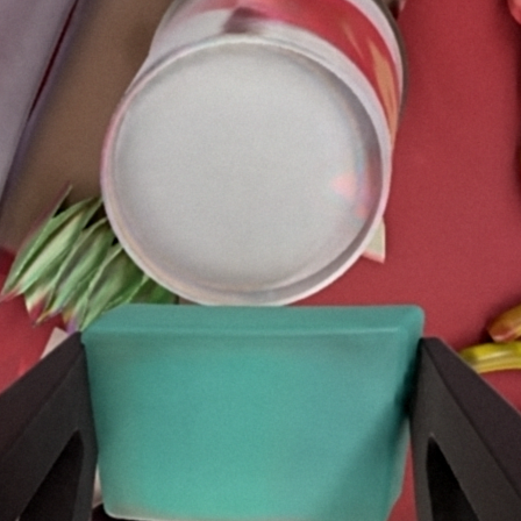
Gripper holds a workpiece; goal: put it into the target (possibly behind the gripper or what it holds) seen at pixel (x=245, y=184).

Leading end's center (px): [266, 412]
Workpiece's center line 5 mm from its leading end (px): [265, 432]
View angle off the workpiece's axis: 38.6°
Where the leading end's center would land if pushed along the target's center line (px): [269, 309]

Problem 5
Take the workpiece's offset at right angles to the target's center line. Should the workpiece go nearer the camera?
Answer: Yes

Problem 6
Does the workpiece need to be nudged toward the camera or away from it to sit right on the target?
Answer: Toward it

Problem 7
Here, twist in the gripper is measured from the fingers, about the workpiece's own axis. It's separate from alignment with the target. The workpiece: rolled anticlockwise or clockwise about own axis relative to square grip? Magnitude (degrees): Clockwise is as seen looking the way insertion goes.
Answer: 0.5° anticlockwise

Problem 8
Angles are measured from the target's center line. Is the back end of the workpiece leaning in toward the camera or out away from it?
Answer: toward
